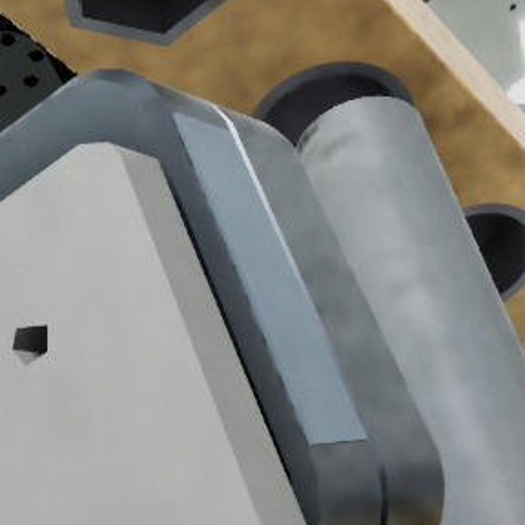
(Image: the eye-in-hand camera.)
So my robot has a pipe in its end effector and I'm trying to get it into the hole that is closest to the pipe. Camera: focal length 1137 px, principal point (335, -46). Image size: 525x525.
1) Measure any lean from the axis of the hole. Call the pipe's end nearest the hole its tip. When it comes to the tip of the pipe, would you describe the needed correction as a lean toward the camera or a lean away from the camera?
Away

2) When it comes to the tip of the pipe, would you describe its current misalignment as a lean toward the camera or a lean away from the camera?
Toward

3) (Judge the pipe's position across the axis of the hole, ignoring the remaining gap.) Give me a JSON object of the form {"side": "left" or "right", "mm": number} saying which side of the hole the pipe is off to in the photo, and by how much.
{"side": "right", "mm": 4.7}

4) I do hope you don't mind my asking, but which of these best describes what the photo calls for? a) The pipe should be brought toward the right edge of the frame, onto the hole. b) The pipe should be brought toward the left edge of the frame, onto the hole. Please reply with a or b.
b

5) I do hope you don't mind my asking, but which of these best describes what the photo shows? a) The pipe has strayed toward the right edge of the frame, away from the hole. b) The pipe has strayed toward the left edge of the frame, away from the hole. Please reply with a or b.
a

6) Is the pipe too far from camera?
No

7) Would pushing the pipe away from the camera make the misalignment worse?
No

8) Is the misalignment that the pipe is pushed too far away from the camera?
No
